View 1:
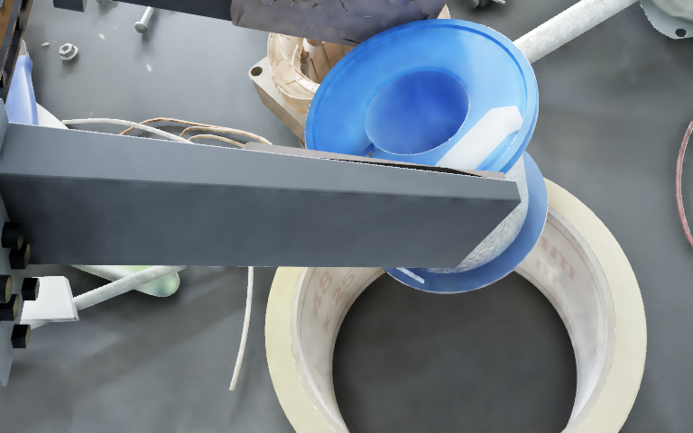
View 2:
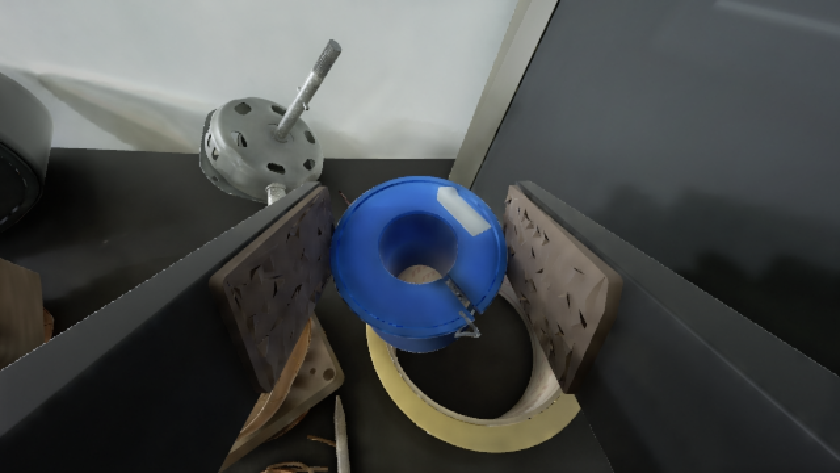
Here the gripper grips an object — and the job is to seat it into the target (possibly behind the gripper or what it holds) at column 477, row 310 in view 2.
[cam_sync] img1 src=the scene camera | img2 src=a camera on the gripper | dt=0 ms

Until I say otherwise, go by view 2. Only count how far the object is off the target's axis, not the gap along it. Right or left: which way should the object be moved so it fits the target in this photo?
right
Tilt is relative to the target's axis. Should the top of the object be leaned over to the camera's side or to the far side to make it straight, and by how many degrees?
To the far side, 8 degrees.
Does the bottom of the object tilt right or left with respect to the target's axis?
left
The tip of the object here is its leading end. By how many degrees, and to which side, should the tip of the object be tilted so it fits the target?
2° to the right
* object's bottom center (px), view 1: (451, 207)
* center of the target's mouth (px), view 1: (444, 308)
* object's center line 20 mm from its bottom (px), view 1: (436, 168)
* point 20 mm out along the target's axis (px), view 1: (440, 277)
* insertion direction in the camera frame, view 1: [0.18, 0.49, 0.85]
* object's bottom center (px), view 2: (419, 289)
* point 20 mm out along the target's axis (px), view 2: (485, 290)
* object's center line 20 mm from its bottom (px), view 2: (419, 273)
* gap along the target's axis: 8.1 mm
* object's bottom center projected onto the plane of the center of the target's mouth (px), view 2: (420, 297)
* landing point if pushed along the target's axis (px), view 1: (452, 222)
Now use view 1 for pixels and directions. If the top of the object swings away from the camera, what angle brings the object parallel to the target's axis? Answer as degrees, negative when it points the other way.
1
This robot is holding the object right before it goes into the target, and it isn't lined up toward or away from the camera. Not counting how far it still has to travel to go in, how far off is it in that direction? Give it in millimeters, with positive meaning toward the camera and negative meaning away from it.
-25.5 mm
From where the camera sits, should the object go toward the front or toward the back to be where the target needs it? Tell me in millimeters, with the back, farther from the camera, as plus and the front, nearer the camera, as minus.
-25.5 mm
